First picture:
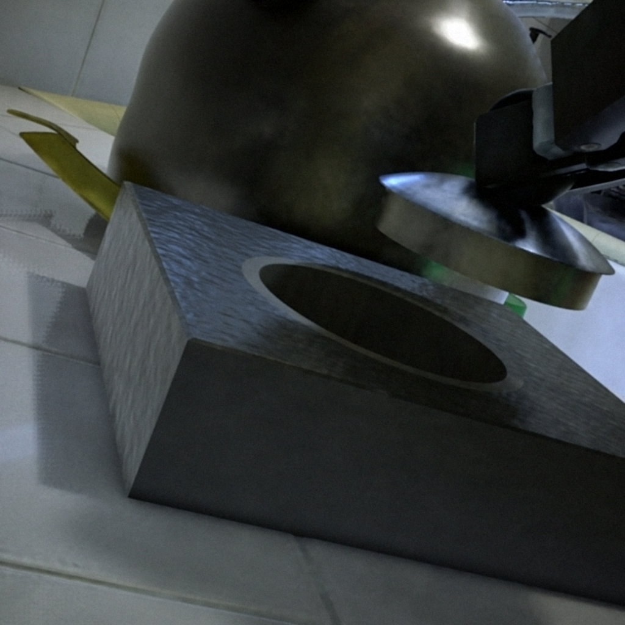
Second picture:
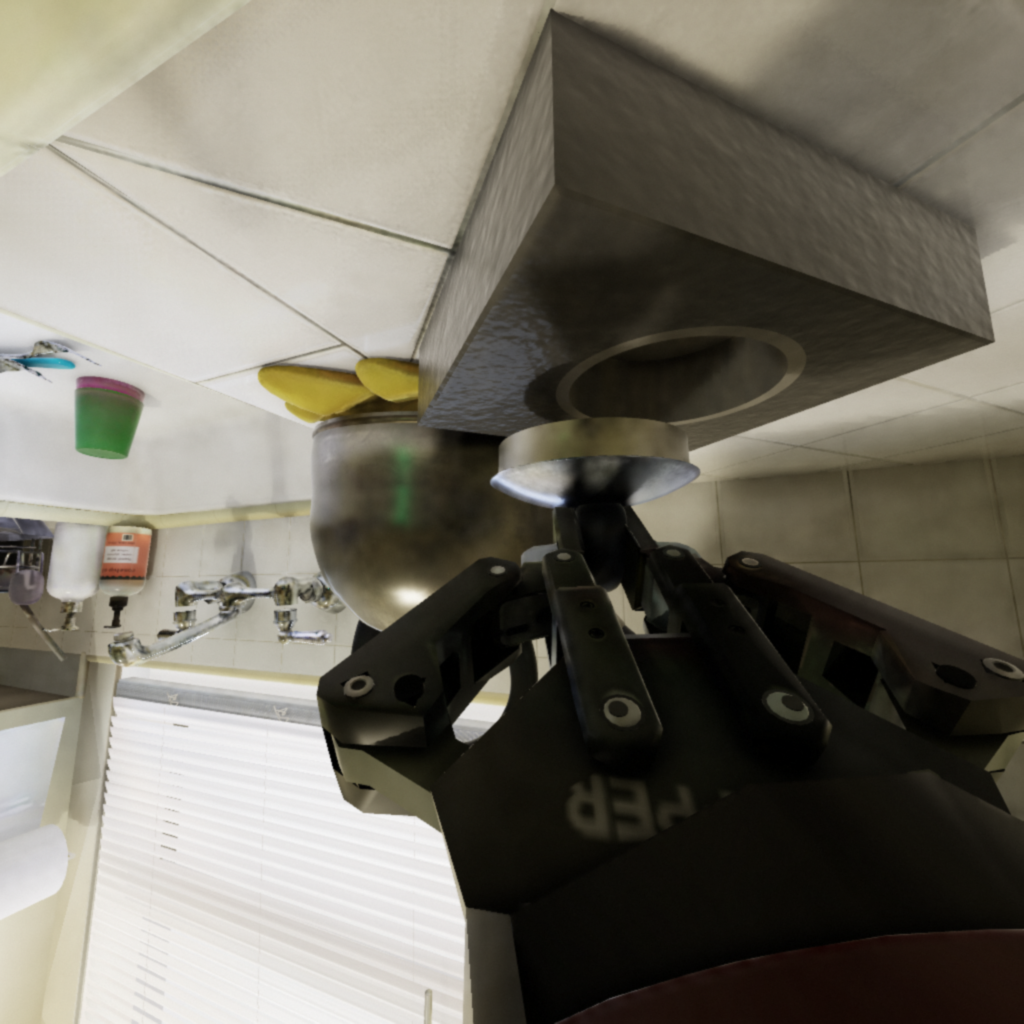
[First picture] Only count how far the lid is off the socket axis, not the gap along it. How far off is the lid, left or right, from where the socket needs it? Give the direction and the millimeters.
18.9 mm right

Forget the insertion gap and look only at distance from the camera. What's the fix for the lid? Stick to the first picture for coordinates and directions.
Move it toward the camera.

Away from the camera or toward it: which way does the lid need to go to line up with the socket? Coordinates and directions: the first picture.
toward

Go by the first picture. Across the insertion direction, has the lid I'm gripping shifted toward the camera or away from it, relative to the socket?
It has shifted away from the camera.
